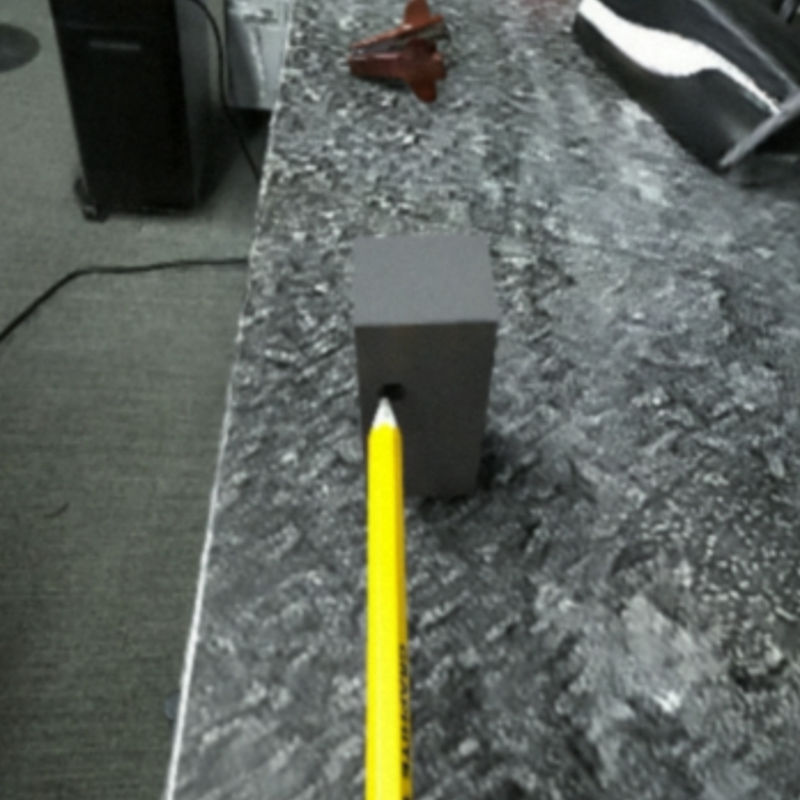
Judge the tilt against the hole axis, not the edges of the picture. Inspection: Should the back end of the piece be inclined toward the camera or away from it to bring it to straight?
The back end should be inclined 5° away from the camera.
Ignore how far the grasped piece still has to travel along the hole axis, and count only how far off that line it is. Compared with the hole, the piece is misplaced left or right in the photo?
Left
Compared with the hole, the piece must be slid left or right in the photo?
Right
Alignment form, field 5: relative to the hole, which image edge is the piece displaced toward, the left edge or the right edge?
Left edge
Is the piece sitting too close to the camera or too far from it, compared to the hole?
Too close
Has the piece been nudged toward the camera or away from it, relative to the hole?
Toward it
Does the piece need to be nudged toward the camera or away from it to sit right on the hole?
Away from it
